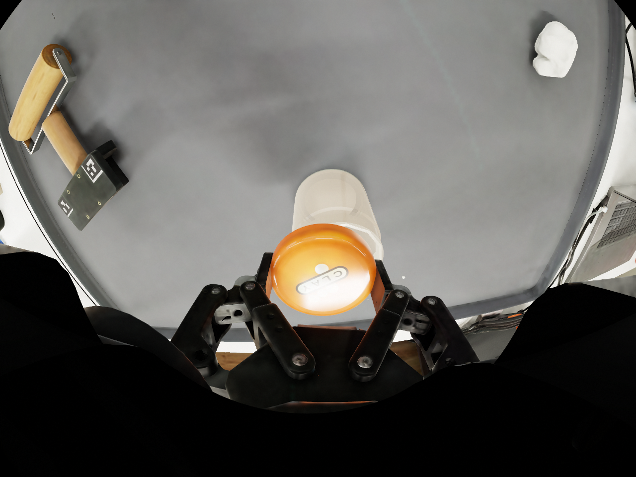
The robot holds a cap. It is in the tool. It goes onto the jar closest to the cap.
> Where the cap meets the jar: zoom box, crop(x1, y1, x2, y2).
crop(210, 180, 430, 400)
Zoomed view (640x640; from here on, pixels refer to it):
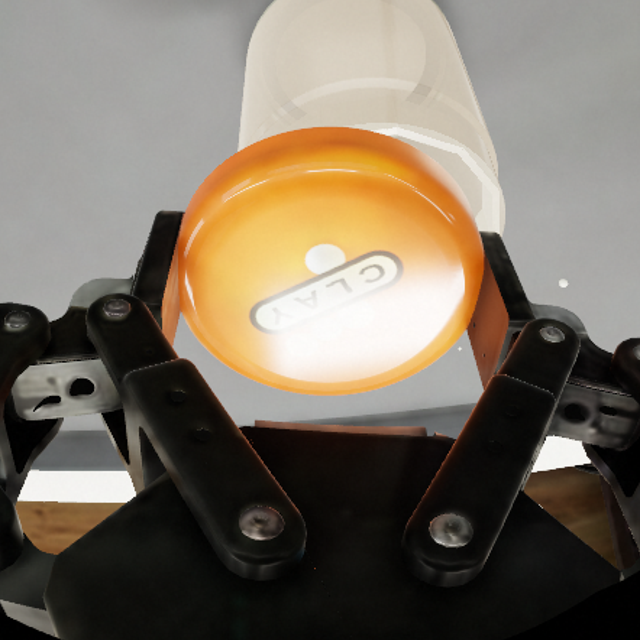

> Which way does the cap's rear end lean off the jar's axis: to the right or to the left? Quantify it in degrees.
0°

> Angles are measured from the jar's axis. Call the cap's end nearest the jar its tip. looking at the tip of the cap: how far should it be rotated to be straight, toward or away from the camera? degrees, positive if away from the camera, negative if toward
-8°

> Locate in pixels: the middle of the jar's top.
(374, 234)

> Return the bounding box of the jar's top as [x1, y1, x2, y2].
[244, 129, 500, 318]

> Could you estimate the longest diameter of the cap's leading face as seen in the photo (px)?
298

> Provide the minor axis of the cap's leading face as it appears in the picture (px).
236

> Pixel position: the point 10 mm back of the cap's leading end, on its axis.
(329, 284)

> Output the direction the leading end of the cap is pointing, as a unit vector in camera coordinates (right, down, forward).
[-0.01, -0.51, 0.86]

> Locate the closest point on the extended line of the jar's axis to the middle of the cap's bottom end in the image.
(376, 255)

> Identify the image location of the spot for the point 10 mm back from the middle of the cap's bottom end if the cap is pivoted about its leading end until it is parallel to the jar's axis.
(330, 288)

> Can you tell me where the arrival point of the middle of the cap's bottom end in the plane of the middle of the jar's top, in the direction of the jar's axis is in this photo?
(327, 236)
